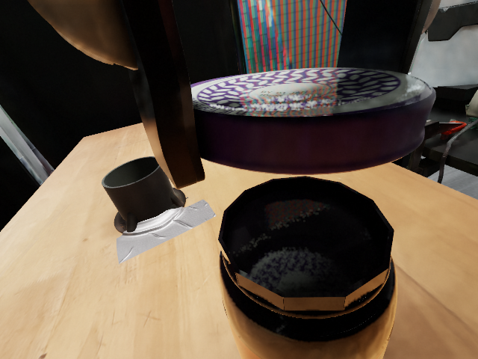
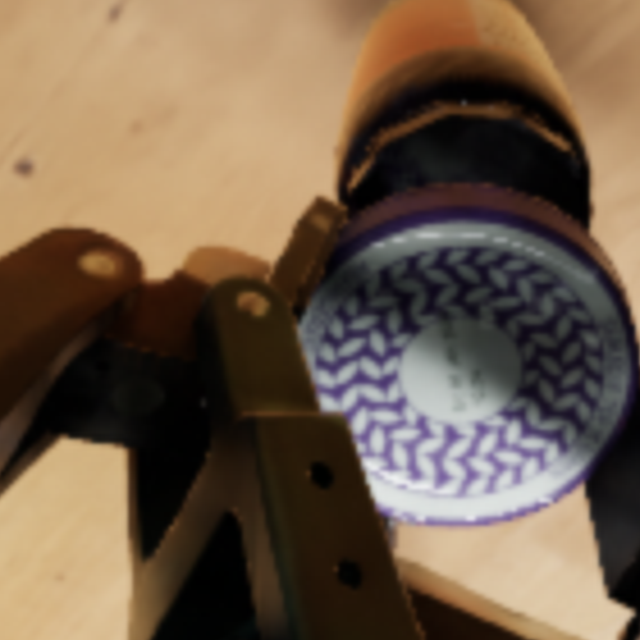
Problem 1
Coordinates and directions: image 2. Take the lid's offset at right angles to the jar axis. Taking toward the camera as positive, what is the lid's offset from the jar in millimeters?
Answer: -3.4 mm

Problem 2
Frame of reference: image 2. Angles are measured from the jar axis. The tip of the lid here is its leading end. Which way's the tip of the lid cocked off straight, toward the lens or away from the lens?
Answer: Away

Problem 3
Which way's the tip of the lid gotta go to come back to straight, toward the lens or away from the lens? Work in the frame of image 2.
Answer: Toward

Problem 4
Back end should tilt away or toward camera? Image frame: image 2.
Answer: away

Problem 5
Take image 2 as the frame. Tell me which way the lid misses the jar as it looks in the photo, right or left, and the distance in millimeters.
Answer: Left, 4.5 millimeters

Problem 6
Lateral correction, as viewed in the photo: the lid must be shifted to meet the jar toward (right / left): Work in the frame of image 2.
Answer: Right

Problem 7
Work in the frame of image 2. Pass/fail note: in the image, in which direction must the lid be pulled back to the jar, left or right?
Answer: Right

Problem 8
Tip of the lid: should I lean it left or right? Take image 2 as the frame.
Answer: Left.
